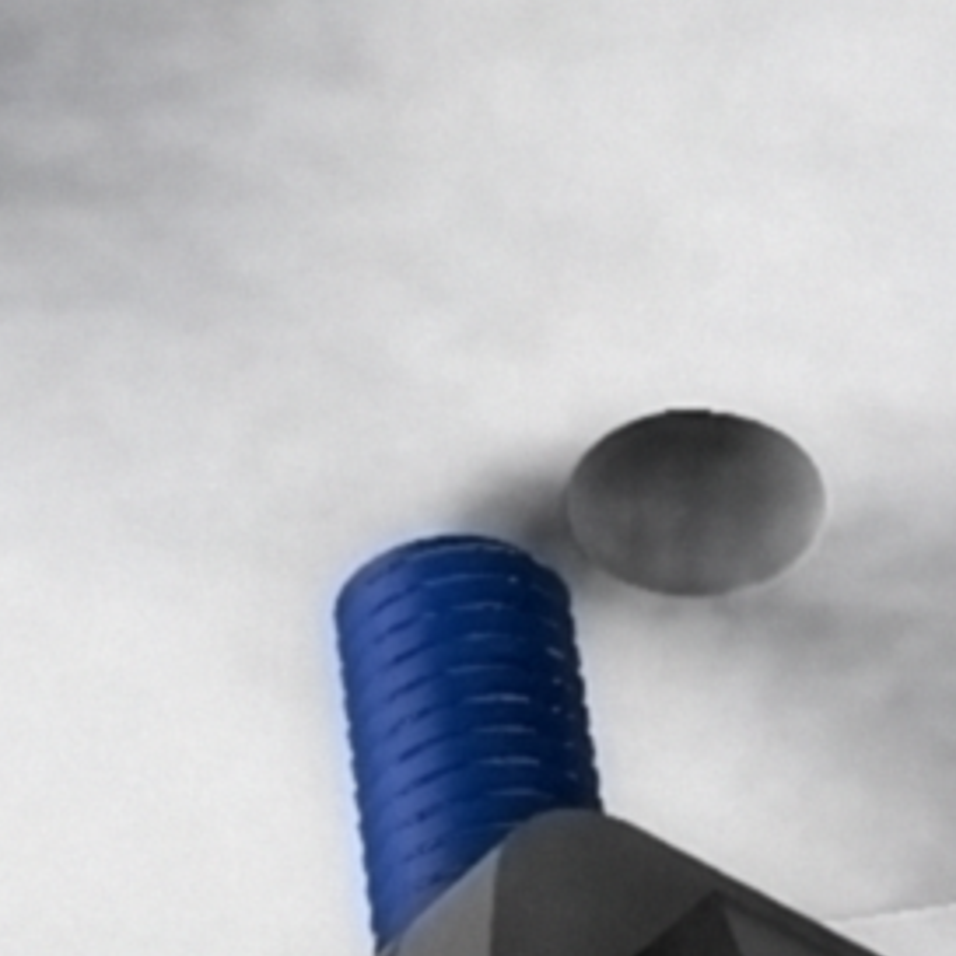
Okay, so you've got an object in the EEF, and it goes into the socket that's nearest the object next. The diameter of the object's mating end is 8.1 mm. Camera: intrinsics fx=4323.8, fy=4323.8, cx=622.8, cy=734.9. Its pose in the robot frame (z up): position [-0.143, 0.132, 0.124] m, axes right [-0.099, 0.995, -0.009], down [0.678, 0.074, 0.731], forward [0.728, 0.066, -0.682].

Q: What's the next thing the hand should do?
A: Swing the object's back end 8.3 degrees to the left and 6.5 degrees nearer to the camera, pivoting on its leading end. Shift the object 8 mm to the right. Then push it straight in.

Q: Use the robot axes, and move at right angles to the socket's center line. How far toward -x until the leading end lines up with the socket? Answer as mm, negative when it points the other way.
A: 1

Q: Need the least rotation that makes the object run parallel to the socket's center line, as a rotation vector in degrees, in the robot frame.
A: [9, -6, 0]

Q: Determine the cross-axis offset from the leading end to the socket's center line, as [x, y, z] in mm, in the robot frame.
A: [-0.9, 8.3, 0.0]
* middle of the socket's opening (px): (696, 506)
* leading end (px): (451, 603)
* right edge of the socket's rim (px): (824, 510)
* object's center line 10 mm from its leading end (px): (484, 840)
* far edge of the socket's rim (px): (691, 597)
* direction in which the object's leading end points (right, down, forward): [-0.13, -0.80, 0.59]
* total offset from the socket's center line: 8 mm
